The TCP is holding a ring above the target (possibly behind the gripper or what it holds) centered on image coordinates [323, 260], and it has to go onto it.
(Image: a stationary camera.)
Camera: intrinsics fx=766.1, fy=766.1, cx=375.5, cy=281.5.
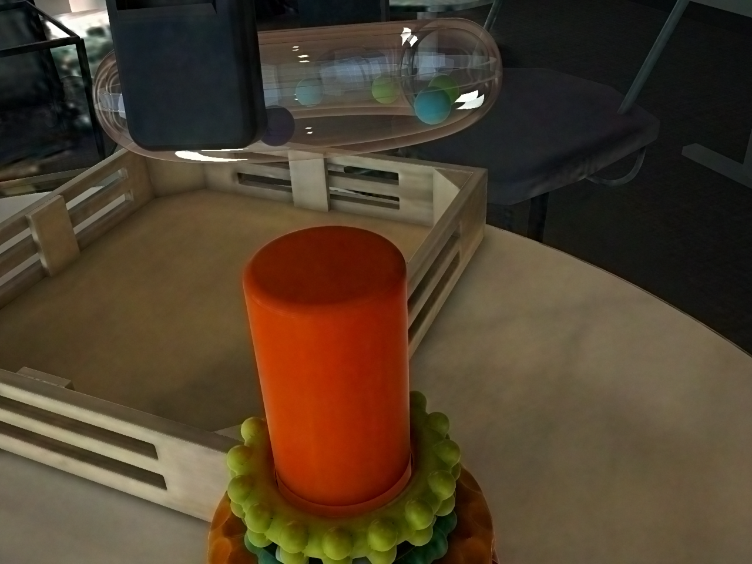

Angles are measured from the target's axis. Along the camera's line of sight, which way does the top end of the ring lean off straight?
Away from the camera
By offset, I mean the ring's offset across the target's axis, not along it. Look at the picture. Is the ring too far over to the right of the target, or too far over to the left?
left
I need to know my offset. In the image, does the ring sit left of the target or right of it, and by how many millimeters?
Left of it, 1.0 mm
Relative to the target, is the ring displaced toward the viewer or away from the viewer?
Toward the viewer
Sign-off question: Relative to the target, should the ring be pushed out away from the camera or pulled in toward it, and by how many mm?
Out away from the camera, 2.1 mm
